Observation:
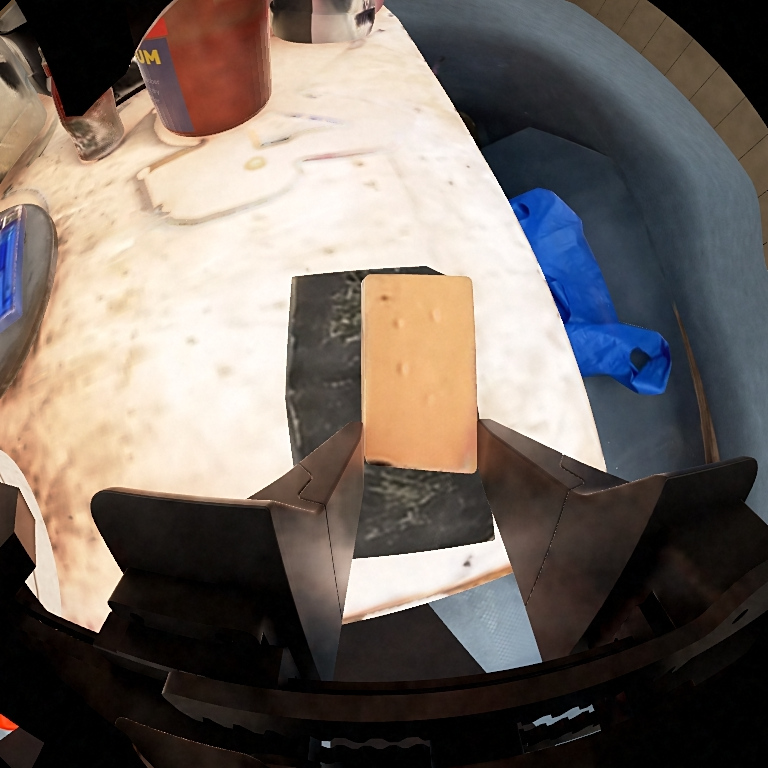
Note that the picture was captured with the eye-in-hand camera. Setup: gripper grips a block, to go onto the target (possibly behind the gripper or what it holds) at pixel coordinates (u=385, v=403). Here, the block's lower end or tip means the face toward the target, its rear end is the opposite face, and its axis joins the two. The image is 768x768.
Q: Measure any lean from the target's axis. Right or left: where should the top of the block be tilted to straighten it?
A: right

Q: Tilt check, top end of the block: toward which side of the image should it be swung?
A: Right

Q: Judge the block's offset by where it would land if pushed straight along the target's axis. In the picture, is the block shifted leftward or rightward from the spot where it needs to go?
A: It's shifted rightward.

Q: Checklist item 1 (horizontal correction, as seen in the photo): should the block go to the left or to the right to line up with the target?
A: Left

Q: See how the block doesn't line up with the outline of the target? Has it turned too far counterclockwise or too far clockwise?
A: clockwise

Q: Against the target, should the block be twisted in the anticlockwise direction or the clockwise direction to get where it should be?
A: anticlockwise

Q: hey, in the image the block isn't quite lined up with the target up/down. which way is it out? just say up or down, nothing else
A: up

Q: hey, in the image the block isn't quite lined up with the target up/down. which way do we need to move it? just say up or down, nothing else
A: down

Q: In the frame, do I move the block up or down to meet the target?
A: down

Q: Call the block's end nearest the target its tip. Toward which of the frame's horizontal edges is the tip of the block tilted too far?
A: Toward the top edge
